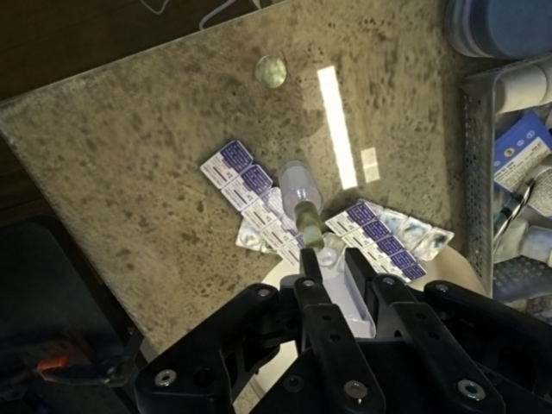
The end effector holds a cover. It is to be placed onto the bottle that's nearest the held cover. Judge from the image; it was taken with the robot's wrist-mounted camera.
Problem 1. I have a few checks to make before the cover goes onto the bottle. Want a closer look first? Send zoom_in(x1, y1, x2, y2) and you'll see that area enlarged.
zoom_in(260, 200, 390, 330)
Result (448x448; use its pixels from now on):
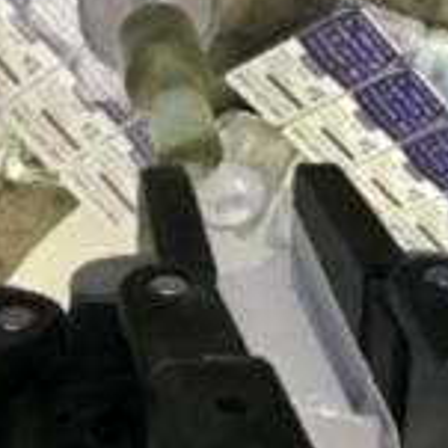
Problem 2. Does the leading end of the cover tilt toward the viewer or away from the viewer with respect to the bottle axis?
away
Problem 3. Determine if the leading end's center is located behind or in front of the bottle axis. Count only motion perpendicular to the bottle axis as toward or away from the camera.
behind
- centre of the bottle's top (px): (191, 158)
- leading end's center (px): (228, 219)
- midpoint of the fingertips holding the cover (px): (235, 222)
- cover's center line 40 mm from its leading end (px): (288, 381)
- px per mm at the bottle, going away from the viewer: 4.6
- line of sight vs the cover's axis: 33°
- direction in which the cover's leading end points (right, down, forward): [-0.04, -0.35, 0.94]
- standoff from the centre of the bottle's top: 17.4 mm
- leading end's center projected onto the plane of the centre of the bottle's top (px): (210, 161)
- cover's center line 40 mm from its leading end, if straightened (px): (285, 402)
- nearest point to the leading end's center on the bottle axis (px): (207, 215)
